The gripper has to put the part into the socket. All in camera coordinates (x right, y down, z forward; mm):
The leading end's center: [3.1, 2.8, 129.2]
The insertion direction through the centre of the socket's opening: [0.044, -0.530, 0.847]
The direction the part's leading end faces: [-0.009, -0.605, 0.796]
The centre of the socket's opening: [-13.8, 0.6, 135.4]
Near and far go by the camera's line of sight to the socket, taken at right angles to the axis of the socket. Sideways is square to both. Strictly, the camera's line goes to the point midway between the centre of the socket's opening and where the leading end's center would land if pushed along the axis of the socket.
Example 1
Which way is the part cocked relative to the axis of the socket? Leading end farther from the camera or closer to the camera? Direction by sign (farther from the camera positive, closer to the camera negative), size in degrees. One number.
-5
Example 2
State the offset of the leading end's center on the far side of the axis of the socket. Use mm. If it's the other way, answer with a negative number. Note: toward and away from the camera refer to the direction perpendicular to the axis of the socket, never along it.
-3.8
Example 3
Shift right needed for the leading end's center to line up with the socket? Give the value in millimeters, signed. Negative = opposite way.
-16.8
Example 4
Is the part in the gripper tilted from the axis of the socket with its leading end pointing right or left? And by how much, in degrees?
4° left
